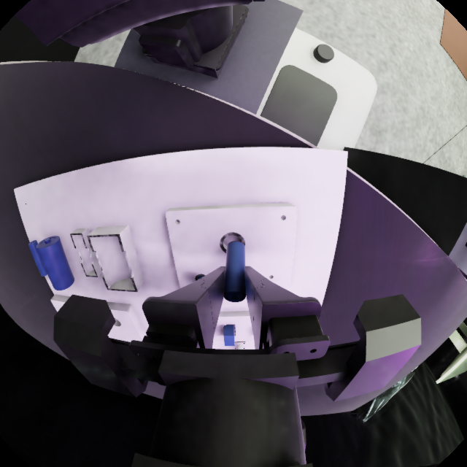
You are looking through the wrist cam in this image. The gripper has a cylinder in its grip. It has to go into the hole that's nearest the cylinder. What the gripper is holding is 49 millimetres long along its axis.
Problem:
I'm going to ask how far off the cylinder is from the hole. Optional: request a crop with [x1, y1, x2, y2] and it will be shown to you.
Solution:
[200, 220, 300, 320]
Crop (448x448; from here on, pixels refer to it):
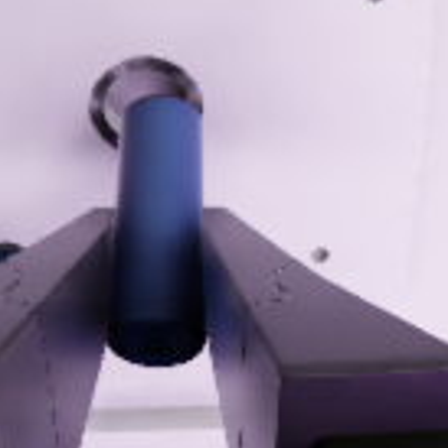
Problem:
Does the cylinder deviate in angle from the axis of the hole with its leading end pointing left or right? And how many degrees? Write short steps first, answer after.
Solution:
Leading end at (161, 120)
30 mm back along its center line: (158, 249)
If it were straight, that would be at (162, 209)
The difference has a component of 4.0 px left
At about 6.03 px/mm, that's 4.0 / 6.03 = 0.7 mm
Its back end leans asin(0.7 / 30) = 1° that way, so its leading end points right
Answer: 1° right
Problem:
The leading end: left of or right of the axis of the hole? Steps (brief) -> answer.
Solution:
Leading end at (161, 120), hole at (145, 108)
Gap along the axis ≈ 5.8 mm
Pushed straight in, it lands at (161, 106)
Its miss has a component of 15.7 px right
Scale that way ≈ 5.12 px/mm
Offset = 15.7 / 5.12 = 3.1 mm
Answer: right
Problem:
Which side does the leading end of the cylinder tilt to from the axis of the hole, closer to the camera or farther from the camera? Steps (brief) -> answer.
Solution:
Leading end at (161, 120)
30 mm back along its center line: (158, 249)
If it were straight, that would be at (162, 209)
The difference has a component of 45.3 px farther from the camera
At about 4.85 px/mm, that's 45.3 / 4.85 = 9.3 mm
Its back end leans asin(9.3 / 30) = 18° that way, so its leading end points closer to the camera
Answer: closer
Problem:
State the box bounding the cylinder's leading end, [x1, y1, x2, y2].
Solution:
[120, 92, 202, 147]
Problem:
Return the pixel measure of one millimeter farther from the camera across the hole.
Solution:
4.5
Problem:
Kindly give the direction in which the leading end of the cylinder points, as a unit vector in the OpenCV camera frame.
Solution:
[0.03, -0.69, 0.72]
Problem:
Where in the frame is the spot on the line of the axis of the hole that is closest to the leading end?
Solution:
(145, 122)
